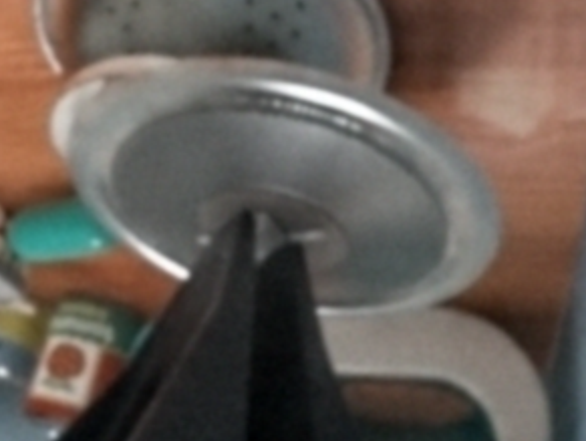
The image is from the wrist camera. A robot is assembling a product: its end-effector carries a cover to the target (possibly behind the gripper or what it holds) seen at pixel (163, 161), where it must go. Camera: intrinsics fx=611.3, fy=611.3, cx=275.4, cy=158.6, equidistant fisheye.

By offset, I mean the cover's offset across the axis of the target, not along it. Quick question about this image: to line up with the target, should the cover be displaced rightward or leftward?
It should be displaced leftward.
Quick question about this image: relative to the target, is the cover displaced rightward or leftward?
It's displaced rightward.
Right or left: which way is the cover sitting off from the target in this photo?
right
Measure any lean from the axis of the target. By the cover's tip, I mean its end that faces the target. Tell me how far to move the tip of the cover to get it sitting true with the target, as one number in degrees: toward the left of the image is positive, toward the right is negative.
2.4°
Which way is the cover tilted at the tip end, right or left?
Right
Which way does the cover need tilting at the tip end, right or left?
Left
